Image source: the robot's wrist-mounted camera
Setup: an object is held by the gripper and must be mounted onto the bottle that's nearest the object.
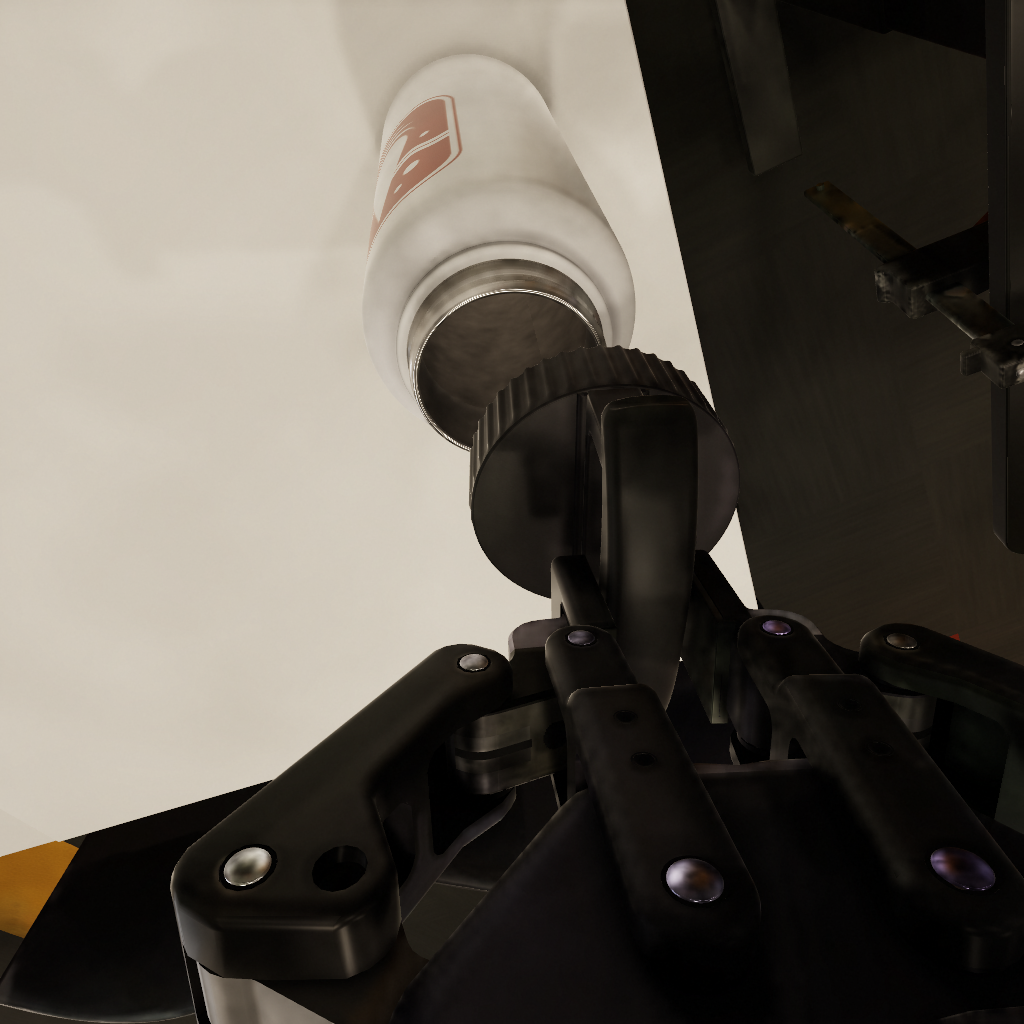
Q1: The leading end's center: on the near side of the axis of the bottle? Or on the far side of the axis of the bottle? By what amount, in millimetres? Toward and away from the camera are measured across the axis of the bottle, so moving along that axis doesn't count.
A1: Far side, 14 mm
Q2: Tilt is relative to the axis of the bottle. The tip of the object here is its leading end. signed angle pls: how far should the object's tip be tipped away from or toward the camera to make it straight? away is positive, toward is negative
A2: -4°
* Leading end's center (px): x=592, y=458
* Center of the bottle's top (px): x=510, y=380
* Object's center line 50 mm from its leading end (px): x=628, y=580
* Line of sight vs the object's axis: 35°
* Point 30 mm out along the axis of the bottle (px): x=520, y=439
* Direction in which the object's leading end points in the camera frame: [-0.07, -0.60, 0.79]
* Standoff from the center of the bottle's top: 28 mm
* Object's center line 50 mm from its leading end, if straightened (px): x=630, y=590
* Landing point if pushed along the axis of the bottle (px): x=576, y=404
